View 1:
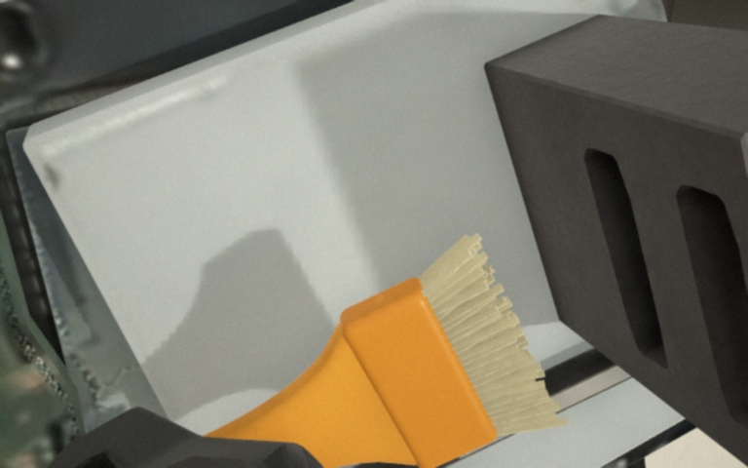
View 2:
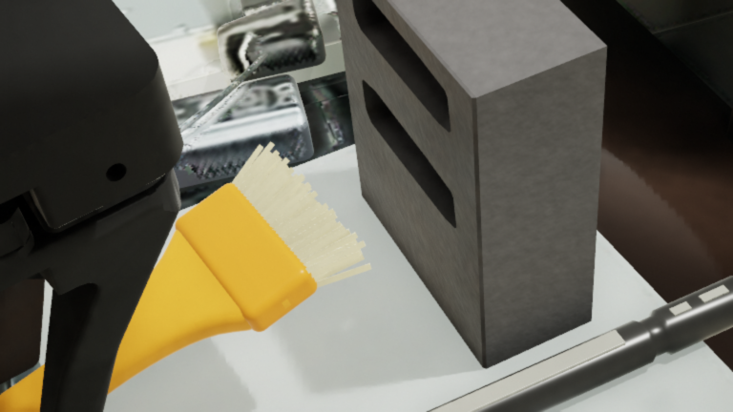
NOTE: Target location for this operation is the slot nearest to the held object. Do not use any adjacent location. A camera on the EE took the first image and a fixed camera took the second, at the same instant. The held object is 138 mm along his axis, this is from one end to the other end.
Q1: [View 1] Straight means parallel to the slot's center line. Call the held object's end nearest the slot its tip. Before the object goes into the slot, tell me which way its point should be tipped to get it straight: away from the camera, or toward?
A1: Away
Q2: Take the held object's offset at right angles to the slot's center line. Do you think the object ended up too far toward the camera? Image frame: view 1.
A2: No
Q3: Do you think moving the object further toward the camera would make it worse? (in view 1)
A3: No
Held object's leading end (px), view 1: (524, 328)
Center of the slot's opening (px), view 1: (627, 261)
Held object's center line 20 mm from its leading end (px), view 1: (412, 379)
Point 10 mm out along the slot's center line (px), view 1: (574, 287)
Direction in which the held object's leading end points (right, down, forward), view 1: [0.90, -0.43, -0.10]
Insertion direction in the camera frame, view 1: [0.90, -0.41, 0.16]
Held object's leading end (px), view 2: (321, 197)
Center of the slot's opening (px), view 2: (407, 151)
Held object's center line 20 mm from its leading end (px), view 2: (238, 258)
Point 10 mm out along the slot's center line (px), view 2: (362, 169)
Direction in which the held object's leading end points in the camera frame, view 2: [0.79, -0.59, 0.15]
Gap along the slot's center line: 20.2 mm
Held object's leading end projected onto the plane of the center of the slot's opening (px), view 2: (413, 160)
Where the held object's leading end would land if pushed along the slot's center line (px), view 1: (631, 276)
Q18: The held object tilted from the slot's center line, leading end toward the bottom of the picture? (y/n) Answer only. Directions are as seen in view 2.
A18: No
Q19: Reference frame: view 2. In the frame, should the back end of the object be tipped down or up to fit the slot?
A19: up
